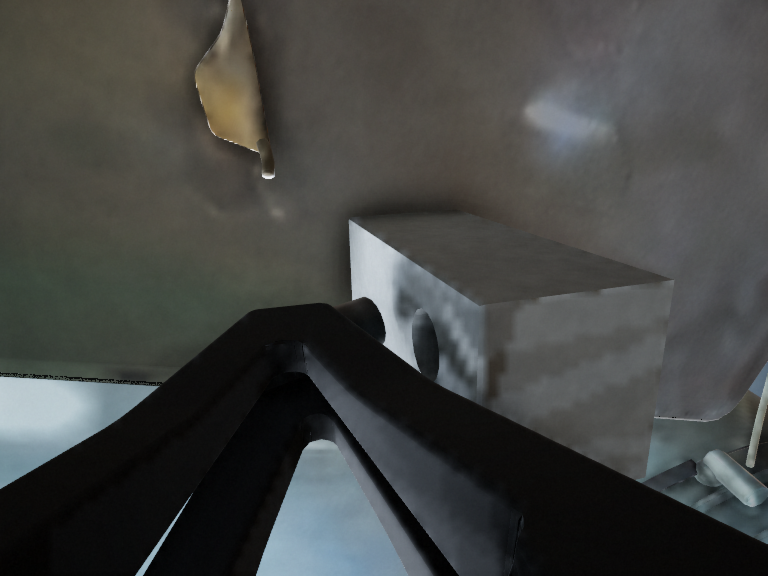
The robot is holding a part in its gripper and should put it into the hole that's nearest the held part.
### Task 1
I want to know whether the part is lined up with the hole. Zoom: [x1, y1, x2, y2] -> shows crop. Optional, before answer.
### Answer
[300, 240, 480, 420]
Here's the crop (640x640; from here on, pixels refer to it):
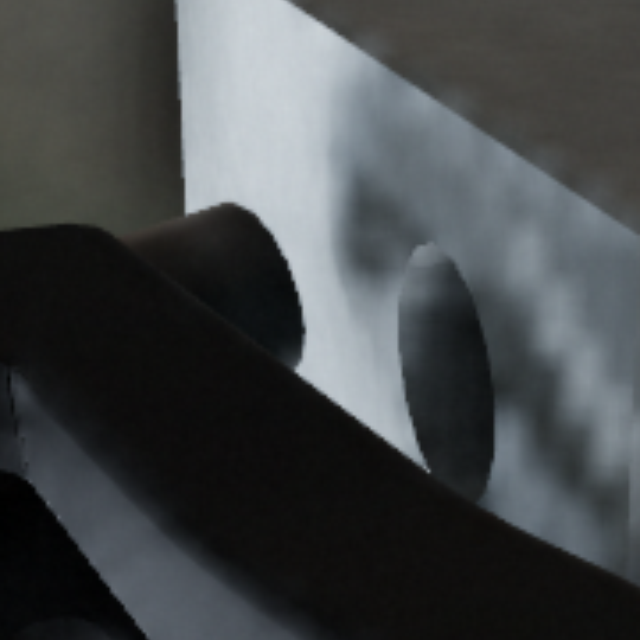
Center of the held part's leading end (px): [262, 287]
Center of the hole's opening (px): [443, 375]
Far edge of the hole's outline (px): [401, 377]
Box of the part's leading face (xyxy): [217, 198, 311, 376]
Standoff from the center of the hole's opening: 4.9 mm
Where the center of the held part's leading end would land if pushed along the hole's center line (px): [351, 276]
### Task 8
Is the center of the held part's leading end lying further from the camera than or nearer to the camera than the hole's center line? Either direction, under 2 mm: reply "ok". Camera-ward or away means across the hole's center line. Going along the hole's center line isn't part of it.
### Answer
Further
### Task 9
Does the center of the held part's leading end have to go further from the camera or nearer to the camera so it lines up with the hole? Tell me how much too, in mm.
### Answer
Nearer, 12.4 mm
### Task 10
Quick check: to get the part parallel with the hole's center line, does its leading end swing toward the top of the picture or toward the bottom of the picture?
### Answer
Down
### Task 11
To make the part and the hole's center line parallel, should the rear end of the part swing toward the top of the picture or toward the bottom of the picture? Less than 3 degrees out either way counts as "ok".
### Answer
Up
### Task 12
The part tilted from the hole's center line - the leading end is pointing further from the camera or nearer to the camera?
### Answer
Further
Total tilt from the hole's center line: 15 degrees
